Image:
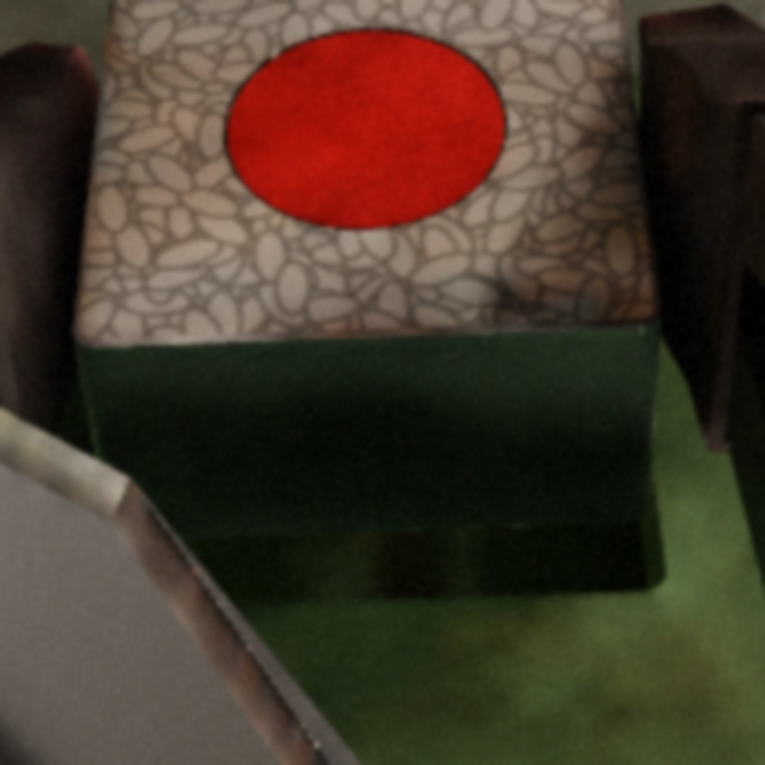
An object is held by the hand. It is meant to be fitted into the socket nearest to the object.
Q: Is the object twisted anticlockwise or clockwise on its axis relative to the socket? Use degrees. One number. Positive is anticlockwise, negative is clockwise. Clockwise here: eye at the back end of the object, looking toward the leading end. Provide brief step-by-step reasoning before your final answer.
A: Across its leading end, its midline runs from (128, 334) to (629, 316)
Matched to the socket, that would run from (128, 335) to (628, 315)
So it's rolled about 0°
=> 0
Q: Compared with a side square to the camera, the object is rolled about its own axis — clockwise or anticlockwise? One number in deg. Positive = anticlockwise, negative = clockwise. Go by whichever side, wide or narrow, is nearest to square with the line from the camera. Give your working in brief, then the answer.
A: Across its leading end, its midline runs from (128, 334) to (629, 316)
Square to the camera, that would run from (127, 342) to (627, 308)
So it's rolled about 2° clockwise
=> -2
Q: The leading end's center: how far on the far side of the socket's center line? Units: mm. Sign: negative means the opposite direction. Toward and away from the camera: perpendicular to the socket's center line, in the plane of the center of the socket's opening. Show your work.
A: Leading end at (378, 325), socket at (380, 388)
Gap along the axis ≈ 2.0 mm
Pushed straight in, it lands at (379, 344)
Its miss has a component of 44.0 px further from the camera
Scale that way ≈ 10.17 px/mm
Offset = 44.0 / 10.17 = 4.3 mm
=> 4.3
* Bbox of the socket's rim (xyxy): [96, 202, 668, 610]
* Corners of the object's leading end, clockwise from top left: (144, 154), (608, 138), (652, 525), (109, 544)
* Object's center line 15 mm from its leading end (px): (369, 181)
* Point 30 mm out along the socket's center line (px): (361, 62)
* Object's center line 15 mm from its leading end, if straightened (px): (369, 170)
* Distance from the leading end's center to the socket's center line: 4.3 mm
